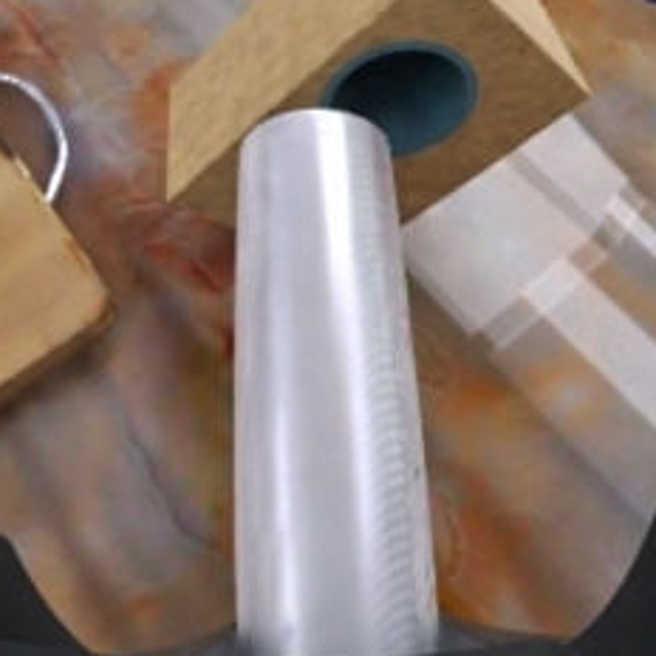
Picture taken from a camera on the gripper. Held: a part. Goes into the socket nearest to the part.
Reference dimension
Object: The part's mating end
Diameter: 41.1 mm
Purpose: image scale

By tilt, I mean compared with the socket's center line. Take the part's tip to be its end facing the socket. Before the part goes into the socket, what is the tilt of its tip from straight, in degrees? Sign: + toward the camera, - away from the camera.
+5.0°
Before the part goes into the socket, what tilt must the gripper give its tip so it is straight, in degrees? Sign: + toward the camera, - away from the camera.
-5.0°
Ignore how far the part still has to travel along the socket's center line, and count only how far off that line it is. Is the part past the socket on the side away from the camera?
No
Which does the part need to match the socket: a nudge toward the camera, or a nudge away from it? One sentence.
It needs a nudge away from the camera.
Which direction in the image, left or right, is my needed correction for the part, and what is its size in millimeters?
Right, 26.8 mm
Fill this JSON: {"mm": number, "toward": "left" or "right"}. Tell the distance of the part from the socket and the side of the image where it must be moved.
{"mm": 26.8, "toward": "right"}
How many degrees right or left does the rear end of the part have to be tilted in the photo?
5.7° right.
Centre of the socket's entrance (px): [400, 103]
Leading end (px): [314, 154]
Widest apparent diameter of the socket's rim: 141 px
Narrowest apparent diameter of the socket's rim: 97 px
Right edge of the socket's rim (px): [468, 88]
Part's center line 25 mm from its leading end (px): [318, 234]
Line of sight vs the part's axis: 55.2 degrees
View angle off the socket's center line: 46.8 degrees
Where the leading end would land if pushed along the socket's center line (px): [308, 111]
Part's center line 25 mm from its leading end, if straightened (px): [326, 228]
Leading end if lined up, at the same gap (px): [411, 144]
